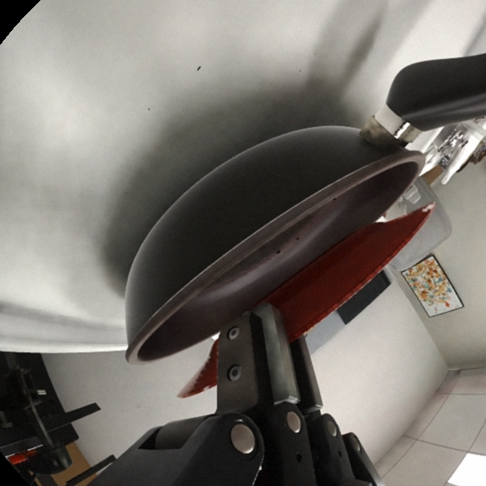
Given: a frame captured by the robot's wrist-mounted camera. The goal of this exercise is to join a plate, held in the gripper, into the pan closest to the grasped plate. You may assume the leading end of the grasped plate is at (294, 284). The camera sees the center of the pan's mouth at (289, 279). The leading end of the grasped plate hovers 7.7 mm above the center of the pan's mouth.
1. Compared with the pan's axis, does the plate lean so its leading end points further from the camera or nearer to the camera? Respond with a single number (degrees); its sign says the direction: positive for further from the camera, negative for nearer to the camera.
1

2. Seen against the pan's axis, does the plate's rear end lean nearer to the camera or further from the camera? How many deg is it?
1° nearer

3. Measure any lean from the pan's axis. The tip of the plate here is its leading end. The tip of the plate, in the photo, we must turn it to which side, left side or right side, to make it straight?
right

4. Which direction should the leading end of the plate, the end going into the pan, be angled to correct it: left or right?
right
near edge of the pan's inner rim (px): (265, 245)
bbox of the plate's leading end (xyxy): [221, 227, 362, 334]
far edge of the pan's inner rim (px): (294, 285)
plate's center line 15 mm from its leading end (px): (304, 298)
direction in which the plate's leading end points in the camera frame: [-0.58, -0.77, 0.25]
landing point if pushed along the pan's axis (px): (289, 277)
